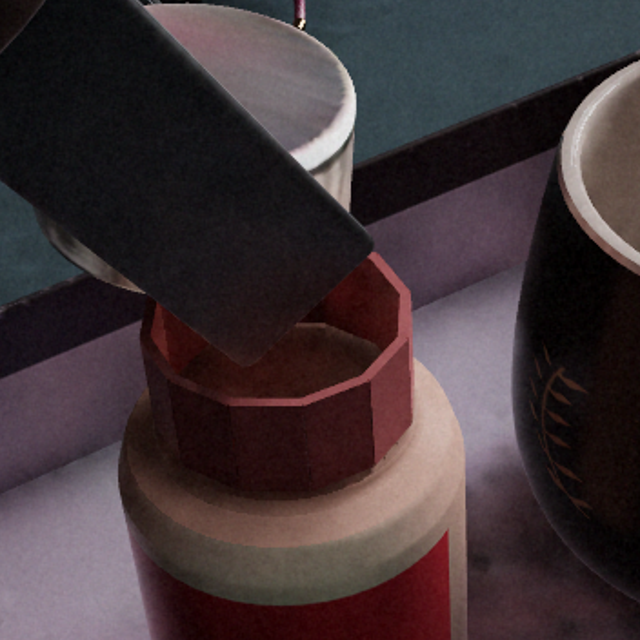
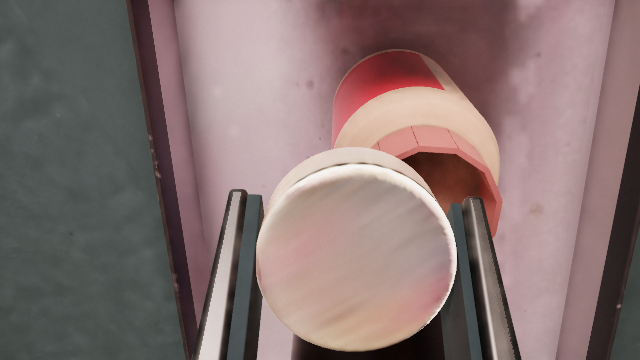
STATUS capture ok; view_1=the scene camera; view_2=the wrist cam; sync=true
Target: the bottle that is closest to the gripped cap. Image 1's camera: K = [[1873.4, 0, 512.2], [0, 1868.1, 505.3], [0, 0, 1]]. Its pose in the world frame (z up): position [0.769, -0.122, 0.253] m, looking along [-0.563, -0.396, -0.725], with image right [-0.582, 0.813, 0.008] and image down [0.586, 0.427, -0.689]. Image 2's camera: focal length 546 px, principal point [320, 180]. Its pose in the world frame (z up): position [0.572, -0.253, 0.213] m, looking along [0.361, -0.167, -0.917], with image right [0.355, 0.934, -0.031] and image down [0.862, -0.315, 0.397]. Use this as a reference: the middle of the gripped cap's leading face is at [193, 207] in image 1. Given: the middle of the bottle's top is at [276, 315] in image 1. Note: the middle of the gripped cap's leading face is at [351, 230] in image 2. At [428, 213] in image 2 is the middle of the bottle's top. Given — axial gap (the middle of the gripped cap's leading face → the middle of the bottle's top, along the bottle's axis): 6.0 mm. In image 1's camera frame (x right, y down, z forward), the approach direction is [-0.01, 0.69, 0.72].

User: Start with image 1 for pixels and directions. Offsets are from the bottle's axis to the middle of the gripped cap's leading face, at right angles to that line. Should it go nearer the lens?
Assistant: Yes

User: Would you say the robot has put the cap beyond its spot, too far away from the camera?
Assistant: Yes

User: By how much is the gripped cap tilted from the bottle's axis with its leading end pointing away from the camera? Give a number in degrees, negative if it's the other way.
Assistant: -1

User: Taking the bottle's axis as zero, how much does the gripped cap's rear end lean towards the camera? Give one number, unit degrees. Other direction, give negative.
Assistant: -1

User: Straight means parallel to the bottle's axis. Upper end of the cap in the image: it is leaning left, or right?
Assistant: right

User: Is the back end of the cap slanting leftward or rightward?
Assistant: It slants rightward.

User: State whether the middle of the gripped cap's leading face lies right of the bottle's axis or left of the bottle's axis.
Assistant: Left
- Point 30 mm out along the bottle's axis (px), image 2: [452, 284]
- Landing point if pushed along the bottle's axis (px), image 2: [351, 218]
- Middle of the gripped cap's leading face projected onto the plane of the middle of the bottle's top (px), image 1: [198, 243]

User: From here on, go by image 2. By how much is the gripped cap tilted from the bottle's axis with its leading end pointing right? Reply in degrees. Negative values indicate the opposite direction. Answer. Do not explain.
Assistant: -2

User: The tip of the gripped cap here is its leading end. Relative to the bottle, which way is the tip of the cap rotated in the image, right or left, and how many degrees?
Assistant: Left, 2 degrees
